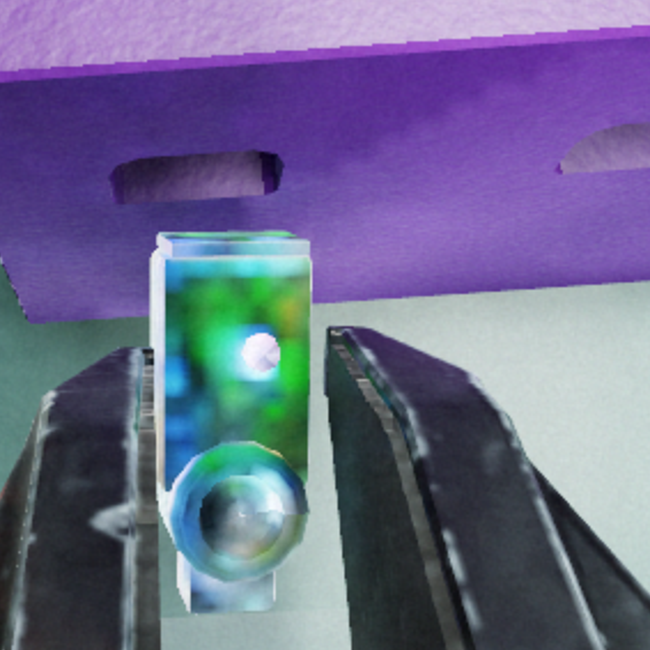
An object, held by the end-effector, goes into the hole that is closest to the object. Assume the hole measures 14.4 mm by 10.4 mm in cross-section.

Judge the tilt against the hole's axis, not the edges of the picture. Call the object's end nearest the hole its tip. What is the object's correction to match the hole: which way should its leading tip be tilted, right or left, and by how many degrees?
Left, 5 degrees
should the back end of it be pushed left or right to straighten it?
right
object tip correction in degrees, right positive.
-5
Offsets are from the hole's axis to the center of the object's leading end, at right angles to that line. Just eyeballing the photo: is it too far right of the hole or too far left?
It's too far right.
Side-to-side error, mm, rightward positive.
2.5 mm
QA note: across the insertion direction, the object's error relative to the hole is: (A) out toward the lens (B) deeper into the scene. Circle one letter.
B
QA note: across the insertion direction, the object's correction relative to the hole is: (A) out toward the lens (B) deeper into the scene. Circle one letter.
A
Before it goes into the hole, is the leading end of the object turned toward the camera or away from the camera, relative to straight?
toward
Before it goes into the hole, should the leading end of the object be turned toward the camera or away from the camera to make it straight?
away
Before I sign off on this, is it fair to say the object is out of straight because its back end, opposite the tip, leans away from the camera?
Yes
